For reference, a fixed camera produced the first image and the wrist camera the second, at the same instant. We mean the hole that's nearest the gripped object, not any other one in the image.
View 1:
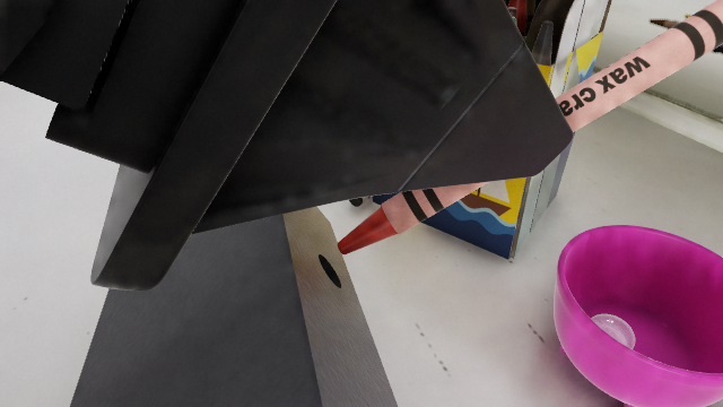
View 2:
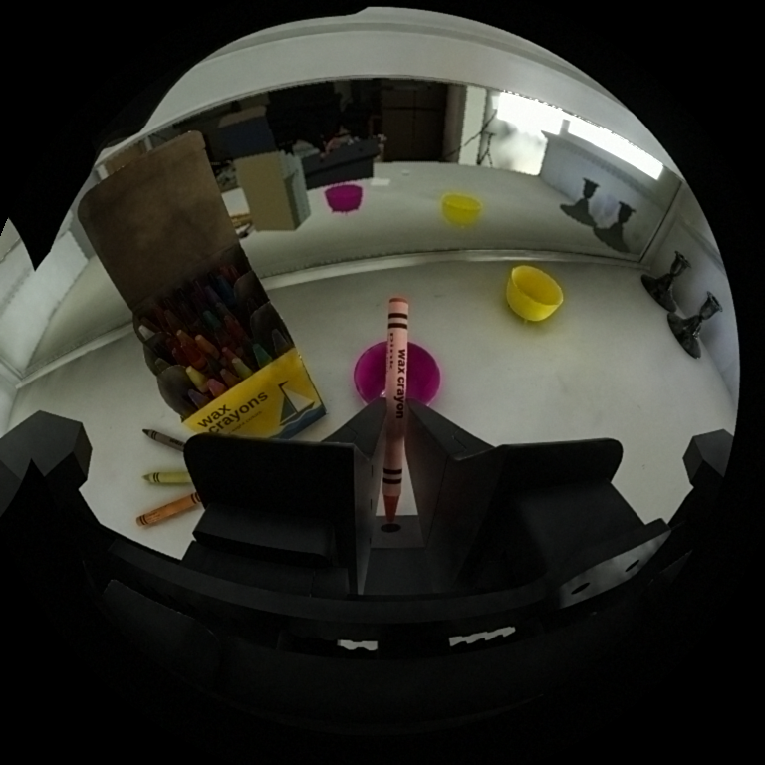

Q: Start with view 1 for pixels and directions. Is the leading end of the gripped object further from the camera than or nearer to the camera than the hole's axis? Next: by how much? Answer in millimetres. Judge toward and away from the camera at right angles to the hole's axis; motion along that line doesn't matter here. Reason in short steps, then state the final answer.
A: View 1: leading end at (340, 249), hole at (330, 271)
View 2: leading end at (390, 521), hole at (390, 527)
Let g be the gap along the axis, d the offset away from view 1's camera, and s the offset downward in view 1
s ≈ -2.8 mm
In view 1 it looks 4.5 mm out along the axis: 0.98 g + 0.22 d = 4.5
In view 2 it looks -0.1 mm across the axis (right is positive): -0.73 d + 0.69 s = -0.1
Solving: g = 5.2 mm, d = -2.5 mm
Answer: 2.5 mm nearer

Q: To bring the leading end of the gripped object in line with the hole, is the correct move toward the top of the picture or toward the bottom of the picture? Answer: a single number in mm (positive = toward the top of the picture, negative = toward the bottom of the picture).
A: -2.8

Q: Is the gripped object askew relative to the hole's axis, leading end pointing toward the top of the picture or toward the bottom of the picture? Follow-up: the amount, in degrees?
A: 3° up

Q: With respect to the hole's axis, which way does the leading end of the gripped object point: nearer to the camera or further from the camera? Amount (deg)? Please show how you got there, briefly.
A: If it were straight, the gripped object would be seen about 80° from end-on
It's seen about 75° from end-on
Its tail end leans 80 - 75 = 5° nearer to the camera, so its leading end points further from the camera
Answer: 5° further

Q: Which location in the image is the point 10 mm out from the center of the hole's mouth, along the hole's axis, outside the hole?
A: (366, 247)

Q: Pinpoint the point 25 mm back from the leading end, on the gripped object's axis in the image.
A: (437, 191)

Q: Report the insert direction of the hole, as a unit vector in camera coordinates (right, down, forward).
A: [-0.83, 0.56, 0.08]

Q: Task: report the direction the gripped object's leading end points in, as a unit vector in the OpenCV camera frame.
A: [-0.84, 0.52, 0.16]

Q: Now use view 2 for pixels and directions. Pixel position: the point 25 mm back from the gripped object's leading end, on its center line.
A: (392, 465)

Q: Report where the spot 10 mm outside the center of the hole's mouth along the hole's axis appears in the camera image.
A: (389, 507)

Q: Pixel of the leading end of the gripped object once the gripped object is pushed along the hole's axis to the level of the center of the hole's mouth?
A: (390, 531)

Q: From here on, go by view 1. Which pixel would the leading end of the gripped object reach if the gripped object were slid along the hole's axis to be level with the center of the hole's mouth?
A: (321, 262)
